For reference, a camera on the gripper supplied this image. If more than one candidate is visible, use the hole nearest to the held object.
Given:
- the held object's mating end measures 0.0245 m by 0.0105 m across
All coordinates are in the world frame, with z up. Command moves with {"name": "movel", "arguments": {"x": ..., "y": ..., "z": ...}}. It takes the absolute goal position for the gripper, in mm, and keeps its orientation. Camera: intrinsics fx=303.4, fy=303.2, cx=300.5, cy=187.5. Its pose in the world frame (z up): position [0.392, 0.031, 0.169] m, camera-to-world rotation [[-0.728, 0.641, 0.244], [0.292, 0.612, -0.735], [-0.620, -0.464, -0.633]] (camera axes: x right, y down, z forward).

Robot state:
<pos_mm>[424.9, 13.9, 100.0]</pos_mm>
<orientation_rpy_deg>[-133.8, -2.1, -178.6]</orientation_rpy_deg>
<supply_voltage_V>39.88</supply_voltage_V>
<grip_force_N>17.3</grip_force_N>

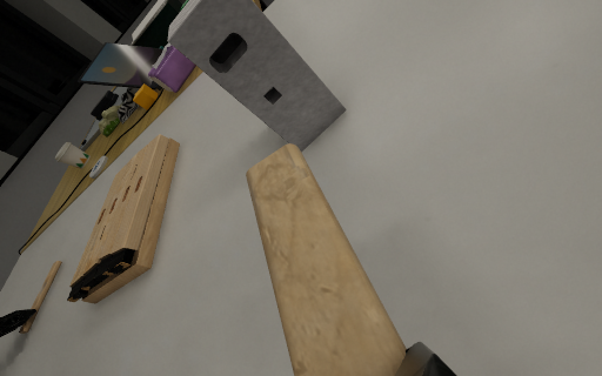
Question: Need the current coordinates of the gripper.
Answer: [424.9, 13.9, 100.0]
